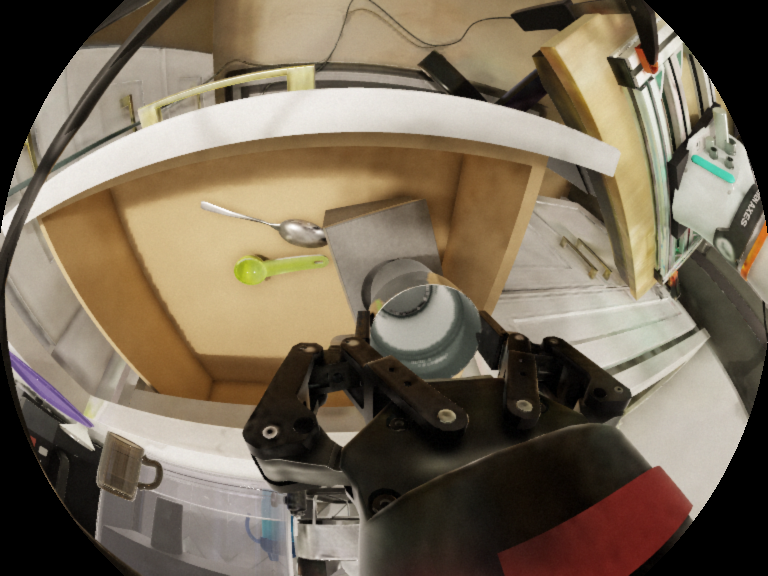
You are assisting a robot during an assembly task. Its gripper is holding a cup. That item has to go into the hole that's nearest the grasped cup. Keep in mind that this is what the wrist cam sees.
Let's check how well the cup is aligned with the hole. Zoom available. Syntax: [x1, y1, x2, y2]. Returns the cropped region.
[330, 190, 560, 420]
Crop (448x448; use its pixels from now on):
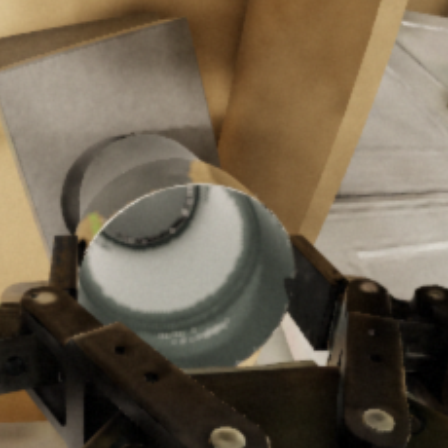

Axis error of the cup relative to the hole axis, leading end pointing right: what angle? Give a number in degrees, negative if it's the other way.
+13

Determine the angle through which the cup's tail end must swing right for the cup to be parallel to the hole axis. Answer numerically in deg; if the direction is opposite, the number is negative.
+13

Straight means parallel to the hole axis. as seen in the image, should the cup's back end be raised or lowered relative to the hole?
it should be raised.

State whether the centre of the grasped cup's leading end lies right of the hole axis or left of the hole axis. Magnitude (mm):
7.2 mm right

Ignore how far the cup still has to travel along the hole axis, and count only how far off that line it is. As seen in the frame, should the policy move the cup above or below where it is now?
Below

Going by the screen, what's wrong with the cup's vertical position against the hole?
It's high
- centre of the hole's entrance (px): (122, 197)
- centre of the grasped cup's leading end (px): (141, 192)
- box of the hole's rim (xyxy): [60, 135, 179, 256]
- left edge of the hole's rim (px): (60, 203)
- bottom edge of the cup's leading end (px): (140, 243)
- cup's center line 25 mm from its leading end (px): (150, 210)
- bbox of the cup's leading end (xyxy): [86, 138, 195, 243]
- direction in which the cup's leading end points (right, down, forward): [-0.08, -0.30, 0.95]
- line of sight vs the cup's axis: 20°
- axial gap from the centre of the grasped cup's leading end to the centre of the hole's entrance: 6.6 mm
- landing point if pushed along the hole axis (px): (136, 189)
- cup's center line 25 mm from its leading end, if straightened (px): (163, 207)
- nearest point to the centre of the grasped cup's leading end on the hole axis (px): (127, 201)
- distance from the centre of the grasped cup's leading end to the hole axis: 8.0 mm
